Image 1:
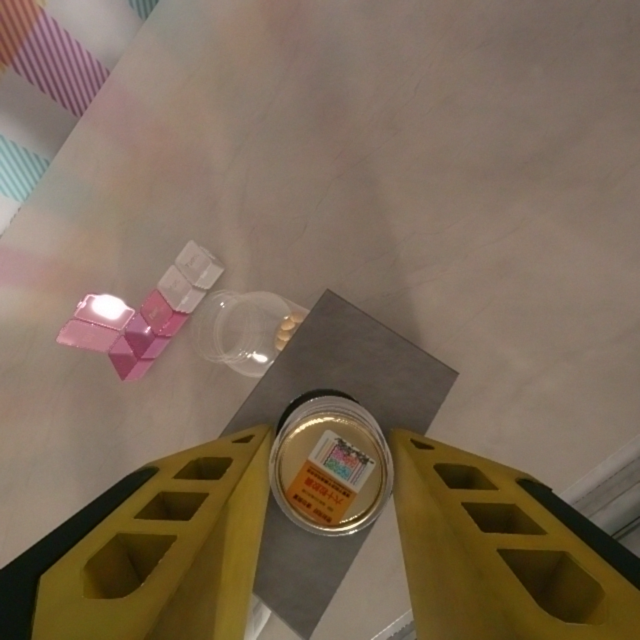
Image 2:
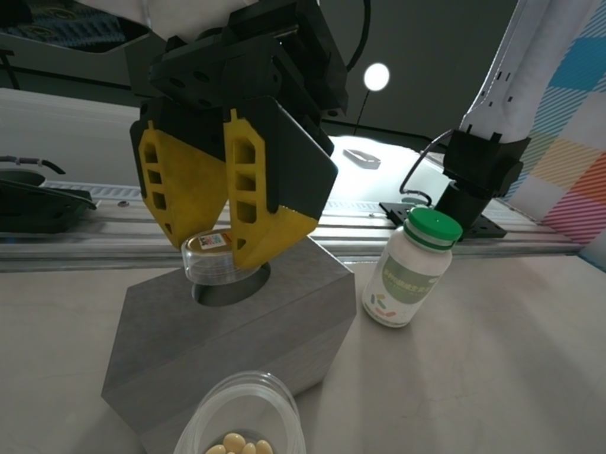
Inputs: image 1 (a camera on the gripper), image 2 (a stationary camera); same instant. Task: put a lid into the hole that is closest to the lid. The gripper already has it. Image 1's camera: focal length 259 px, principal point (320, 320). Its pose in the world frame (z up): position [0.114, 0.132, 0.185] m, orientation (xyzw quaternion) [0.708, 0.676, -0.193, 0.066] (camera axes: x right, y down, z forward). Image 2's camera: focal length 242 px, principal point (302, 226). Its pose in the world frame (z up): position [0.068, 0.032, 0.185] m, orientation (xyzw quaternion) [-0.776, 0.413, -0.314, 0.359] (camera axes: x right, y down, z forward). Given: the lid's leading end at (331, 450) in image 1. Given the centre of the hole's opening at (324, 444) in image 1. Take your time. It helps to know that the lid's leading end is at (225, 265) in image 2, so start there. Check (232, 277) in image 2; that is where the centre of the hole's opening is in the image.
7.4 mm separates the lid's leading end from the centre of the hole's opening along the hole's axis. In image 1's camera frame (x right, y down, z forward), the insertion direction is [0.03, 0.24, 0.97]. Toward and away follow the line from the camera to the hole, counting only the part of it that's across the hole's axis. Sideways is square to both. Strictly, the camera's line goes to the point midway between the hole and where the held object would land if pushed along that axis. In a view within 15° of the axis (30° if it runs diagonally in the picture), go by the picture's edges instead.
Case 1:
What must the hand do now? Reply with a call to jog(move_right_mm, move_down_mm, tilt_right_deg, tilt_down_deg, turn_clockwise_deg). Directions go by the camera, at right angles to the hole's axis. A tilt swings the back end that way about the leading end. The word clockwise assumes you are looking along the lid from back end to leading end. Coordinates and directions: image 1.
jog(-2.4, -0.3, 2, -10, 0)
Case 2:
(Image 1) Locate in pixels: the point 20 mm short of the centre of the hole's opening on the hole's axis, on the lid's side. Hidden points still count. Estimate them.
(324, 459)
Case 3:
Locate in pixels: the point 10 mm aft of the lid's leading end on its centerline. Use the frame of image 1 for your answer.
(330, 463)
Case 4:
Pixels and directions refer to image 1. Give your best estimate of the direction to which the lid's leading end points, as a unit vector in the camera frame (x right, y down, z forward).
[0.07, 0.06, 1.00]
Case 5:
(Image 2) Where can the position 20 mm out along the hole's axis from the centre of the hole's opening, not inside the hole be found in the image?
(221, 246)
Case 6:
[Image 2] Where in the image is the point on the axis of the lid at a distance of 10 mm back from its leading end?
(223, 248)
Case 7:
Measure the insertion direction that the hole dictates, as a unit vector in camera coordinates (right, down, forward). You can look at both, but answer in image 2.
[0.14, 0.88, 0.46]
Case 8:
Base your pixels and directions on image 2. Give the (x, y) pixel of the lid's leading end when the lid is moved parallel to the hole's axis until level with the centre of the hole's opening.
(229, 276)
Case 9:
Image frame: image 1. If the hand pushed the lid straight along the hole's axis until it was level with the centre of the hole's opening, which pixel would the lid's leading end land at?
(330, 445)
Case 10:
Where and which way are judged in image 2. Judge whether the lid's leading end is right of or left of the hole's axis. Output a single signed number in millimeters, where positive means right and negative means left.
-1
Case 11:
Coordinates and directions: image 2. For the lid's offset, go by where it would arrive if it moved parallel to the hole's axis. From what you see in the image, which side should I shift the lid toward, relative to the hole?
The right
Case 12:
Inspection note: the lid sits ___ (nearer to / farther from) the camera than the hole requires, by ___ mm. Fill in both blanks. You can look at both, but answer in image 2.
Farther from, 2 mm
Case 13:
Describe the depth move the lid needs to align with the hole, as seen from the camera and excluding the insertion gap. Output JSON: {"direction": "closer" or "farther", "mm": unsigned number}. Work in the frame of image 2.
{"direction": "closer", "mm": 2}
